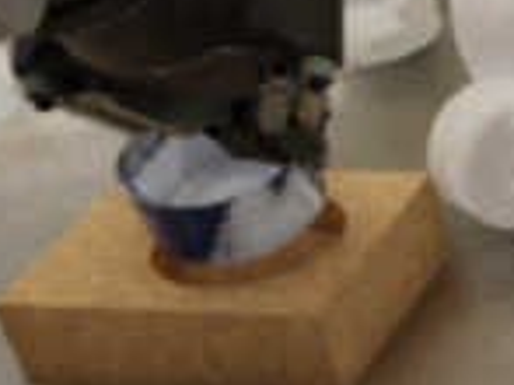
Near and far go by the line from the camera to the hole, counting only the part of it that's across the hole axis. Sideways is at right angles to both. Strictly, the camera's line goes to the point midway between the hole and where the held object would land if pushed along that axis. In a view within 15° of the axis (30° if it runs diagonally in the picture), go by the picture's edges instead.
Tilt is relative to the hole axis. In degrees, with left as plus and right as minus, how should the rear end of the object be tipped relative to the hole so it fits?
-4°
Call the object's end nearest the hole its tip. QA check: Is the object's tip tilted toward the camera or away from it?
The tip is tilted 10° away from the camera.
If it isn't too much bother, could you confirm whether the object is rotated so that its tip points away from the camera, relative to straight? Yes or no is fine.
Yes
